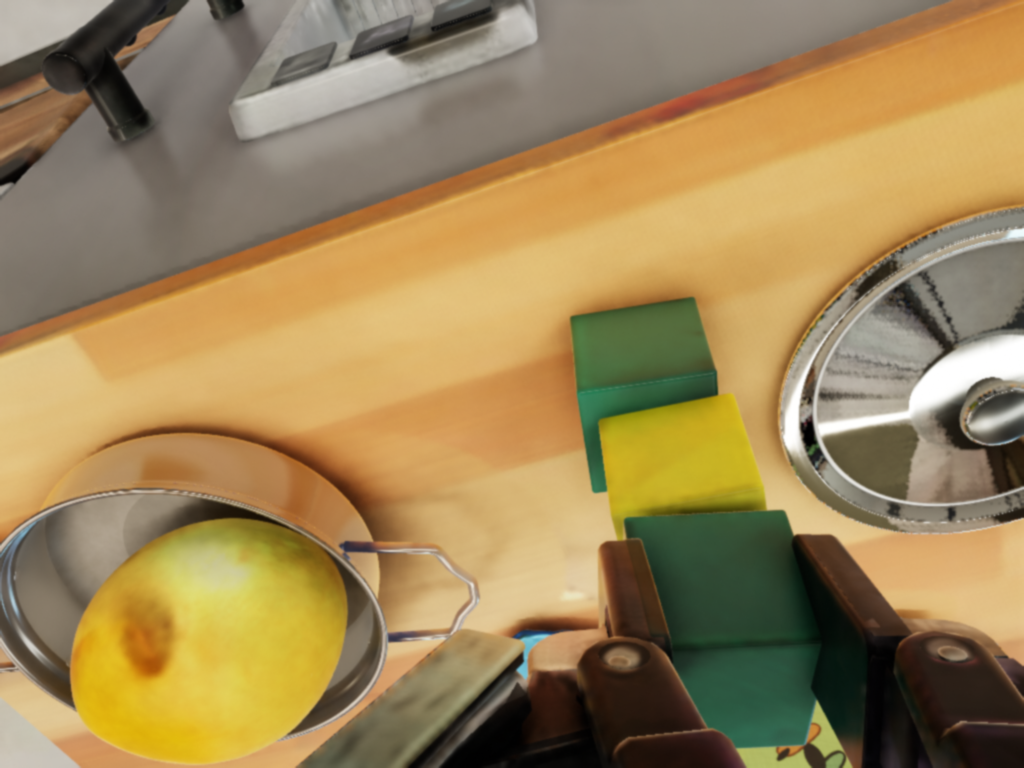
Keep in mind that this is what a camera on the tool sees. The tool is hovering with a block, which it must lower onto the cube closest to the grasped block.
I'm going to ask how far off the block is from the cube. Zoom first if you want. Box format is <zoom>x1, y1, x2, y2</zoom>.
<zoom>540, 360, 900, 720</zoom>
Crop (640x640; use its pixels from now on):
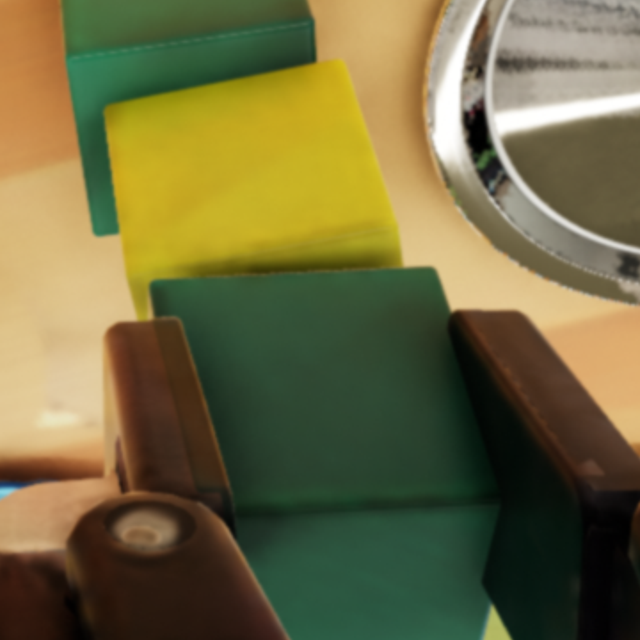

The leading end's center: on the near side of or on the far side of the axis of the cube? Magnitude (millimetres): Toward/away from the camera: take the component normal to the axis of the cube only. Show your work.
Leading end at (282, 367), cube at (280, 350)
Gap along the axis ≈ 4.7 mm
Pushed straight on, it lands at (275, 334)
Its miss has a component of 17.0 px to the near side
Scale that way ≈ 6.33 px/mm
Offset = 17.0 / 6.33 = 2.7 mm
Answer: Near side, 2.7 mm

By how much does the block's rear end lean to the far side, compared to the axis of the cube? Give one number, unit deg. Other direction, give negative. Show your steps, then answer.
Leading end at (282, 367)
20 mm back along its center line: (318, 524)
If it were straight, that would be at (316, 523)
The difference has a component of 1.0 px to the far side
At about 6.47 px/mm, that's 1.0 / 6.47 = 0.2 mm
Its rear end leans asin(0.2 / 20) = 1° that way, so its leading end points to the near side
Answer: 1

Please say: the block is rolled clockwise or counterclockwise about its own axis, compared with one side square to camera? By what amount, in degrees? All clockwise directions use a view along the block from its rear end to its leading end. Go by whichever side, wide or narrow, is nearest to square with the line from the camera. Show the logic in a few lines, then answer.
Across its leading end, its midline runs from (144, 374) to (419, 360)
Square to the camera, that would run from (147, 394) to (420, 340)
So it's rolled about 13° clockwise
Answer: Clockwise, 13°

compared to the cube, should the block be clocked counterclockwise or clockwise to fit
counterclockwise

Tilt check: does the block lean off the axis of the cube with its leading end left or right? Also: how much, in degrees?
Left, 1°
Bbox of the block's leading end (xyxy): [142, 262, 437, 462]
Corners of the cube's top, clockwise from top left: (126, 272), (403, 224), (423, 423), (172, 462)
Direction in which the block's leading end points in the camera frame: [-0.02, -0.60, 0.80]
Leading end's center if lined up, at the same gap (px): (288, 383)
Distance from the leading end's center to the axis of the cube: 2.7 mm
